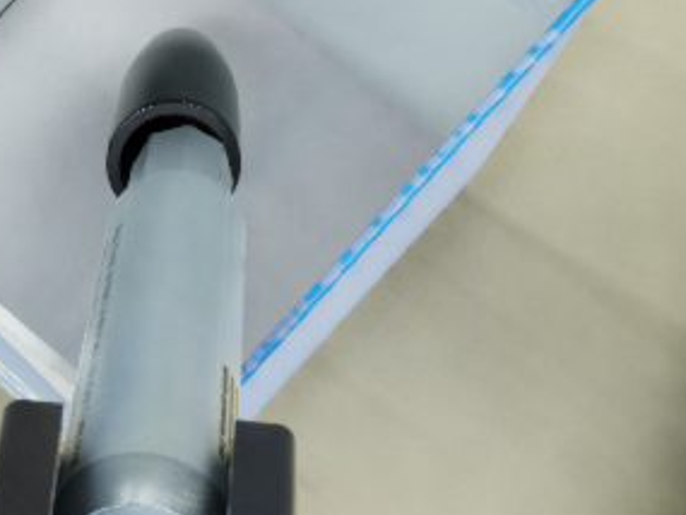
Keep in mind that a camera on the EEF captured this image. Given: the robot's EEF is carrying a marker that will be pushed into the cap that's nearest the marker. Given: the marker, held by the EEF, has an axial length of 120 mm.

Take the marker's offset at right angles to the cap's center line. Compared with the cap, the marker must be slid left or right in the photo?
Left
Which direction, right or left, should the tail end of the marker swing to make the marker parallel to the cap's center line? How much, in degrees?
right, 1 deg
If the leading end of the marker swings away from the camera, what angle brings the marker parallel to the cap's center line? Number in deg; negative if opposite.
-1
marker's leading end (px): (182, 173)
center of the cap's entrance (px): (173, 166)
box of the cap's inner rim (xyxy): [119, 113, 228, 216]
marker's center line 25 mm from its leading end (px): (174, 234)
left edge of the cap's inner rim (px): (118, 162)
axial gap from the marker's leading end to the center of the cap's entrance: 2.5 mm
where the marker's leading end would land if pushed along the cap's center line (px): (182, 167)
